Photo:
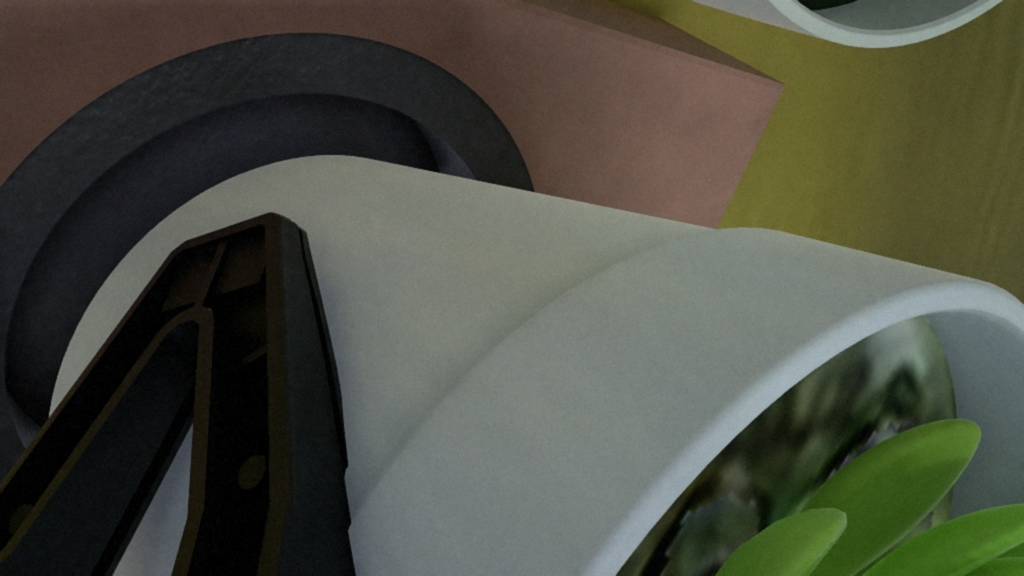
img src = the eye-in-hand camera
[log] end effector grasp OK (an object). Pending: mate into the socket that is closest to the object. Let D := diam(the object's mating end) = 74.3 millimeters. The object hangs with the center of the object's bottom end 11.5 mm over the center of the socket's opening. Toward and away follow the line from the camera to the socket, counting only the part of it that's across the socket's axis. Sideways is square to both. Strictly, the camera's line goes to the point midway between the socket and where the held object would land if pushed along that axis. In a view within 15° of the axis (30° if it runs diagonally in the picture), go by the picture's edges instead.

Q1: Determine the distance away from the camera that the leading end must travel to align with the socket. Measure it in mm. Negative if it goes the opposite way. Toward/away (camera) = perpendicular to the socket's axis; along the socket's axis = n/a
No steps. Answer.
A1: -1.4
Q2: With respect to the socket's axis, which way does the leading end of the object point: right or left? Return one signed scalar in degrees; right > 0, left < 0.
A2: -12
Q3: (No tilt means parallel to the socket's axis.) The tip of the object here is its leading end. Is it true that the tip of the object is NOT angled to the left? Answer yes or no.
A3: no
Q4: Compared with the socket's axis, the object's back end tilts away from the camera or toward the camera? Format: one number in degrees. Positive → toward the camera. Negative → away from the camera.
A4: 3
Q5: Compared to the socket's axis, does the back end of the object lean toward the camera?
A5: yes
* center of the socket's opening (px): [277, 333]
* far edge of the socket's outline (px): [375, 475]
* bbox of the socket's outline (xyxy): [5, 94, 495, 535]
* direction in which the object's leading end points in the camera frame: [-0.65, -0.32, 0.69]
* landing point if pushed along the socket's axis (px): [263, 352]
